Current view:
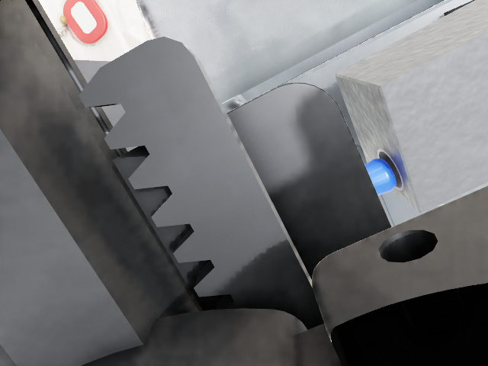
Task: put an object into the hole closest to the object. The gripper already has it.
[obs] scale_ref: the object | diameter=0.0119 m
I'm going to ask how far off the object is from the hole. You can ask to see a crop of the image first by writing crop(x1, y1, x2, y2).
crop(340, 110, 440, 210)
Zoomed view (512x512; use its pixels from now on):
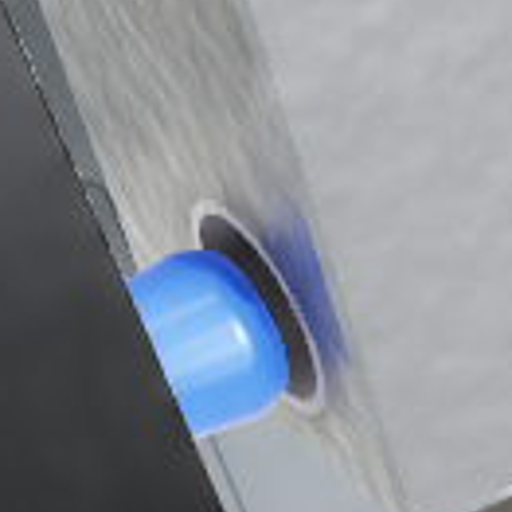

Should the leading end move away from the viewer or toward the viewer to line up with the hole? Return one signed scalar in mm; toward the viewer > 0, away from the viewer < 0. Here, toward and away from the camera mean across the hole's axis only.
-3.2

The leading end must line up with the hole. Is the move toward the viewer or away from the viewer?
Away

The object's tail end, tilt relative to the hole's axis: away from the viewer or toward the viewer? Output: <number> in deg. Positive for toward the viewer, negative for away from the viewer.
-1

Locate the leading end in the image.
[250, 318]

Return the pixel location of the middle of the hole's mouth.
[255, 307]

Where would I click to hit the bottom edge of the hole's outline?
[308, 401]

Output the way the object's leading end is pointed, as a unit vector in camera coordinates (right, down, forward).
[0.89, -0.44, -0.13]

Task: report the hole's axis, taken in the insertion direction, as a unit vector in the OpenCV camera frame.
[0.89, -0.44, -0.11]

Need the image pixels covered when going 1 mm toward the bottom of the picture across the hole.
15.1

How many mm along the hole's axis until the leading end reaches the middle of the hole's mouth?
1.5 mm

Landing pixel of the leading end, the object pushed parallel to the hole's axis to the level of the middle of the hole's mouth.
[272, 307]

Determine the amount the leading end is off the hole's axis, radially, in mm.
3.2 mm
